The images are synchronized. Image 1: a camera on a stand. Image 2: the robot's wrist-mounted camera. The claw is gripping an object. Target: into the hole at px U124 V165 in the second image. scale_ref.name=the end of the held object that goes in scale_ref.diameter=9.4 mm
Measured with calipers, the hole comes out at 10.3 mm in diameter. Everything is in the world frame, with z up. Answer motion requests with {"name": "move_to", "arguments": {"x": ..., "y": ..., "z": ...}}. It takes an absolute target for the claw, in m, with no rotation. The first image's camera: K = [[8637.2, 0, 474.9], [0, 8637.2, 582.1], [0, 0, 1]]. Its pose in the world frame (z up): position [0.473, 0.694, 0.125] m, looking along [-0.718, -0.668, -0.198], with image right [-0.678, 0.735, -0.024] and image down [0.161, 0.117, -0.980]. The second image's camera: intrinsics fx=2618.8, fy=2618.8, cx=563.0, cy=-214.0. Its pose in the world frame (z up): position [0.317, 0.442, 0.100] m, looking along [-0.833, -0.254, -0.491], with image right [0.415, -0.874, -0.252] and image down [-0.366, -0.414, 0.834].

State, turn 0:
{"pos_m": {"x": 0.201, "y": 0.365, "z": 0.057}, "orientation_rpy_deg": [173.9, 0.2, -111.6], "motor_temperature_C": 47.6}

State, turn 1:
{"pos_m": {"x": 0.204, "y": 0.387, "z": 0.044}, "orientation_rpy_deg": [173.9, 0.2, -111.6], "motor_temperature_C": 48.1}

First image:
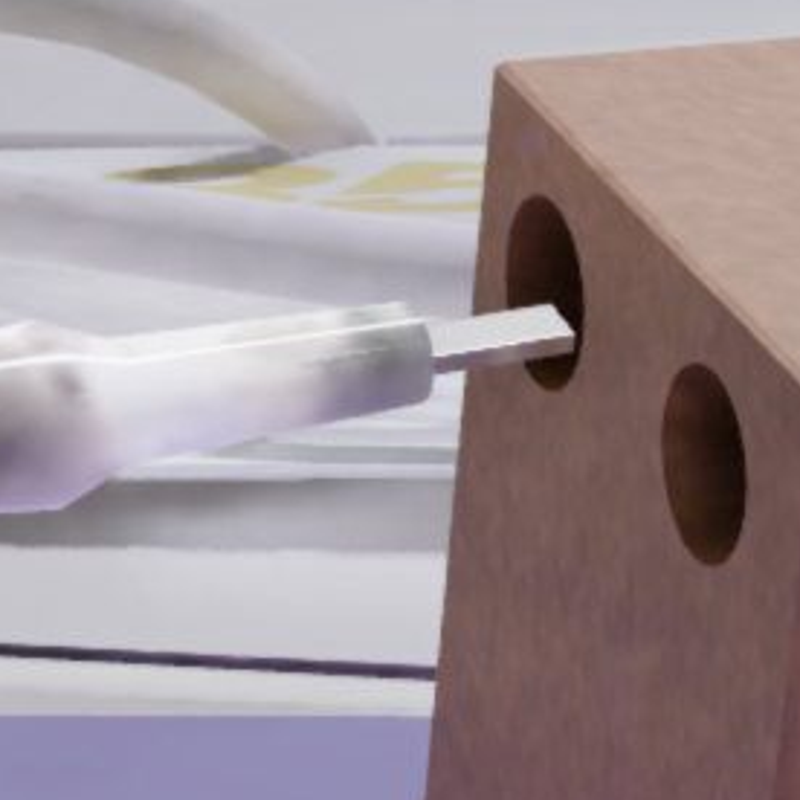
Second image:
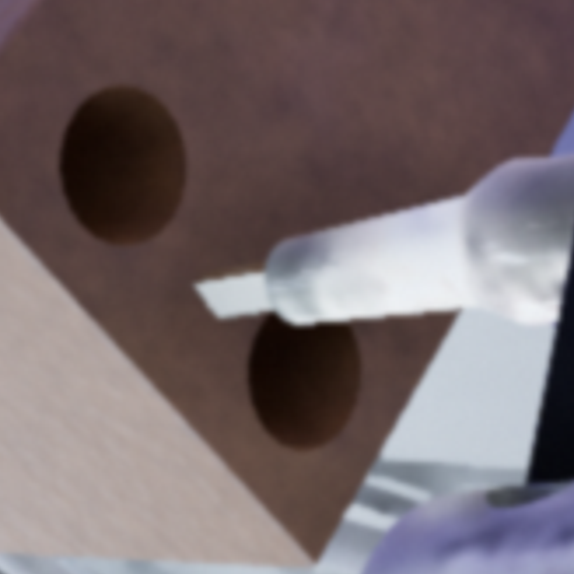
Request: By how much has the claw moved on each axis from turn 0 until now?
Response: {"x": 0.003, "y": 0.022, "z": -0.013}

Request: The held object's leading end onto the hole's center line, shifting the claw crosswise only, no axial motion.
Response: {"name": "move_to", "arguments": {"x": 0.207, "y": 0.393, "z": 0.038}}
